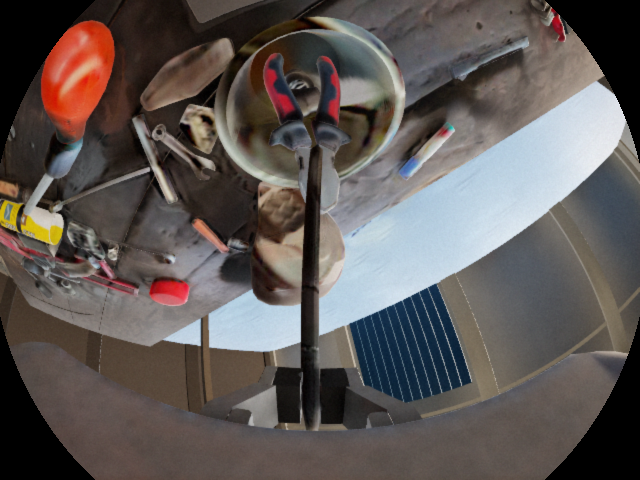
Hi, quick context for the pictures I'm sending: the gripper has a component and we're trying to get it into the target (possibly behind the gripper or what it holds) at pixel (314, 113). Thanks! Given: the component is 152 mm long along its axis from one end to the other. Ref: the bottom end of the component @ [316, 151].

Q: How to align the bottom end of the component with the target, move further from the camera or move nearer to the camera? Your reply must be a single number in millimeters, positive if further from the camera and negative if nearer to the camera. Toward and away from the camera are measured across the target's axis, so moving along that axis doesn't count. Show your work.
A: Leading end at [316, 151], target at [314, 113]
Gap along the axis ≈ 4.0 mm
Pushed straight in, it lands at [315, 147]
Its miss has a component of 32.2 px further from the camera
Scale that way ≈ 1.47 px/mm
Offset = 32.2 / 1.47 = 21.9 mm
Answer: -21.9
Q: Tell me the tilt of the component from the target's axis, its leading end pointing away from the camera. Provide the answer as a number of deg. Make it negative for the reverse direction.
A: -9
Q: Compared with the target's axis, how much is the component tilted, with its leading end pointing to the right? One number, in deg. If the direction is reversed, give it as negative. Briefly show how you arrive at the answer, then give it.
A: Leading end at [316, 151]
50 mm back along its center line: [314, 225]
If it were straight, that would be at [336, 210]
The difference has a component of 27.5 px to the left
At about 2.17 px/mm, that's 27.5 / 2.17 = 12.7 mm
Its rear end leans asin(12.7 / 50) = 15° that way, so its leading end points to the right
Answer: 15
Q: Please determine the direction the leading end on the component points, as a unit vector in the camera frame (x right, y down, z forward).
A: [0.01, -0.92, 0.40]
